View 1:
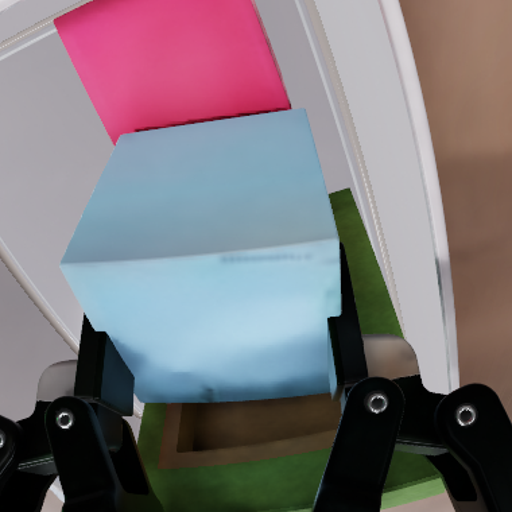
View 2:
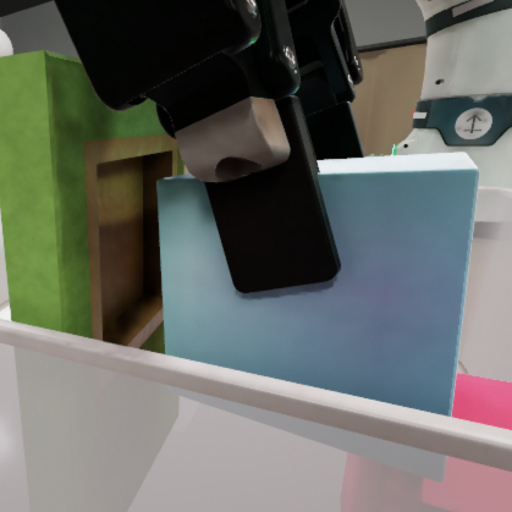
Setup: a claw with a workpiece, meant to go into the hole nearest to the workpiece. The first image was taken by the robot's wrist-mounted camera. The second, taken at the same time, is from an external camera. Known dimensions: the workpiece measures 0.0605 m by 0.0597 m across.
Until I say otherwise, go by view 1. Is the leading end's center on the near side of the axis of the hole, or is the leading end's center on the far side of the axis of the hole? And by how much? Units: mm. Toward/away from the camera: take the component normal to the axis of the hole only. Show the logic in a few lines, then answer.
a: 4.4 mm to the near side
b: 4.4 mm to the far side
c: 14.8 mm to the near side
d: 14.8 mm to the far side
View 1: leading end at (239, 323), hole at (263, 368)
View 2: leading end at (207, 264), hole at (142, 247)
Let g be the gap along the axis, d the offset away from view 1's camera, and s the offset to the right in view 1
s ≈ -0.1 mm
In view 1 it looks 17.2 mm out along the axis: 0.63 g + 0.78 d = 17.2
In view 2 it looks 21.4 mm out along the axis: 0.93 g + 0.23 d - 0.3 s = 21.4
Solving: g = 21.9 mm, d = 4.4 mm
Answer: b
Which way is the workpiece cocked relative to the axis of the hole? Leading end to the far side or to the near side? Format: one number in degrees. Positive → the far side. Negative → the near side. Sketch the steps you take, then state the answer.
Leading end at (239, 323)
50 mm back along its center line: (210, 207)
If it were straight, that would be at (180, 206)
The difference has a component of 11.0 px to the near side
At about 1.79 px/mm, that's 11.0 / 1.79 = 6.1 mm
Its tail end leans asin(6.1 / 50) = 7° that way, so its leading end points to the far side
Answer: +7
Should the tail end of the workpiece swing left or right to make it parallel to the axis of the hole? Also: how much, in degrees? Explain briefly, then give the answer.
Leading end at (239, 323)
50 mm back along its center line: (210, 207)
If it were straight, that would be at (180, 206)
The difference has a component of 25.2 px right
At about 3.7 px/mm, that's 25.2 / 3.7 = 6.8 mm
Its tail end leans asin(6.8 / 50) = 8° that way, so its leading end points left
Answer: Left, 8 degrees
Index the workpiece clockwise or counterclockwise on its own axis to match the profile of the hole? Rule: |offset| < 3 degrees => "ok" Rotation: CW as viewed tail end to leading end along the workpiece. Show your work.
Across its leading end, its midline runs from (153, 328) to (329, 313)
Matched to the hole, that would run from (153, 330) to (329, 312)
So it's rolled about 1° clockwise
Answer: ok
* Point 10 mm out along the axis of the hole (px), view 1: (255, 352)
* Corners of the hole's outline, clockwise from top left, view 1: (192, 323), (335, 289), (362, 422), (176, 453)
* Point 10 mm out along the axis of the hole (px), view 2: (170, 250)
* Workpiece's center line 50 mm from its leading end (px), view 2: (398, 285)
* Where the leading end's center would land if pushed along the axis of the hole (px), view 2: (144, 257)
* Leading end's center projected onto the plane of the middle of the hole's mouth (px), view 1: (259, 360)
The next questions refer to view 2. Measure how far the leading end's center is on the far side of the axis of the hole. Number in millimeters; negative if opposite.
+2.7
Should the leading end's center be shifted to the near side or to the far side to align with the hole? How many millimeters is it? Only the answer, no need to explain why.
Near side, 2.7 mm
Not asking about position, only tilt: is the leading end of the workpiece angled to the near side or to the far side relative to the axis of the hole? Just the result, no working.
Far side
